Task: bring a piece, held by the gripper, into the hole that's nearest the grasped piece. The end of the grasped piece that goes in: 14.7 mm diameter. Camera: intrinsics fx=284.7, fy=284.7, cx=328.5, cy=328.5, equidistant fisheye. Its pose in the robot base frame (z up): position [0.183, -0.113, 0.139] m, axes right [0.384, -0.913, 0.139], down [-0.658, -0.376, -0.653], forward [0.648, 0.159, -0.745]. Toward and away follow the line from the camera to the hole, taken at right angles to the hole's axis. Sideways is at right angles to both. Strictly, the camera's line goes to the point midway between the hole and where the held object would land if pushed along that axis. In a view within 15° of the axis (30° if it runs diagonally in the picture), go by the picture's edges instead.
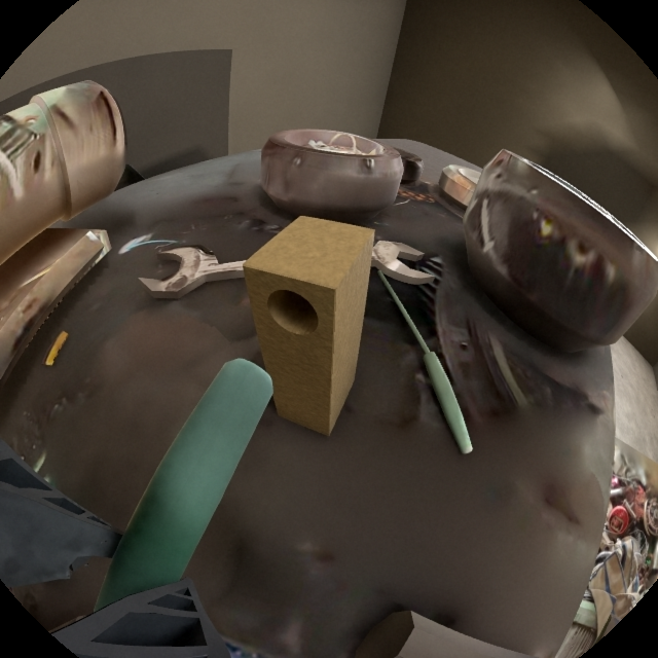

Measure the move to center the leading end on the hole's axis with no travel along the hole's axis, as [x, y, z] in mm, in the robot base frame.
[0.0, 0.3, 0.8]

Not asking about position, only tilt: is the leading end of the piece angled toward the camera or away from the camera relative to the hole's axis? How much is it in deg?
toward, 8°

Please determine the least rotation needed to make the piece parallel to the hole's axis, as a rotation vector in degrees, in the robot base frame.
[0, 9, -1]

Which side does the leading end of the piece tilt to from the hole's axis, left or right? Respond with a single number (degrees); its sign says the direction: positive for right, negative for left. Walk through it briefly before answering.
Leading end at [255, 367]
50 mm back along its center line: [159, 540]
If it were straight, that would be at [141, 540]
The difference has a component of 16.2 px right
At about 4.69 px/mm, that's 16.2 / 4.69 = 3.5 mm
Its rear end leans asin(3.5 / 50) = 4° that way, so its leading end points left
Final answer: -4

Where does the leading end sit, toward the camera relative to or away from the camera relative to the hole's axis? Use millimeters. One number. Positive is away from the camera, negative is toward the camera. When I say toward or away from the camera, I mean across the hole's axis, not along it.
0.6
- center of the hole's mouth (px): [292, 313]
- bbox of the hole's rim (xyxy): [267, 289, 318, 334]
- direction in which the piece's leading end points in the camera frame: [0.39, -0.76, 0.52]
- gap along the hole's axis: 20.6 mm
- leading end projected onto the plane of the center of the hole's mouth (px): [292, 315]
